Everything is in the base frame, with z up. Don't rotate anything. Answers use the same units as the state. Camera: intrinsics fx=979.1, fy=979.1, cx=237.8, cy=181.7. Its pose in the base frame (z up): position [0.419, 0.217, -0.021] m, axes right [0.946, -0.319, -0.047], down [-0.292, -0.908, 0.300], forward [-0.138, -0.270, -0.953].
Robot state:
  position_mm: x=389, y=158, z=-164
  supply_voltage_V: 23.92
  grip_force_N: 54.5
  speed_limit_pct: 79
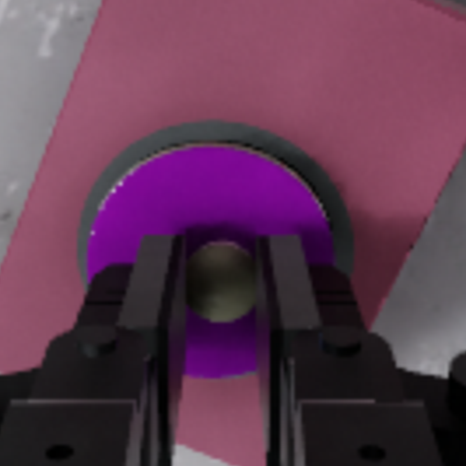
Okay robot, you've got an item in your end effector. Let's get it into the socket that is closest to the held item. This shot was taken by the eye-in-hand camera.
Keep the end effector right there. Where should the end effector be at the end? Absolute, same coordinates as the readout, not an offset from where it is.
x=389, y=158, z=-164
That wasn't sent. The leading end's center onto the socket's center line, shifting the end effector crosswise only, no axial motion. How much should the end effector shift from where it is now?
x=0, y=-1, z=0
